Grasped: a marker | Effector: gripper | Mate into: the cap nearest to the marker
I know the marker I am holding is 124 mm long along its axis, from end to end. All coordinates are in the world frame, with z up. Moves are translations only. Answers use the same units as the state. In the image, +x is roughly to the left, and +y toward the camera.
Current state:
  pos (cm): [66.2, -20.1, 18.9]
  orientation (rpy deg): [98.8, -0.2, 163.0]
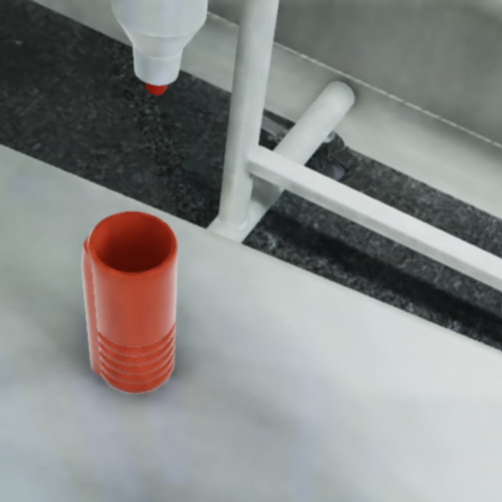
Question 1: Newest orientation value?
[98.8, -0.2, 163.0]
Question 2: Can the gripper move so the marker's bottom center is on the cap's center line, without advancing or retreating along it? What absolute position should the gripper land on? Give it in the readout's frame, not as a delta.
[66.6, -19.6, 18.9]
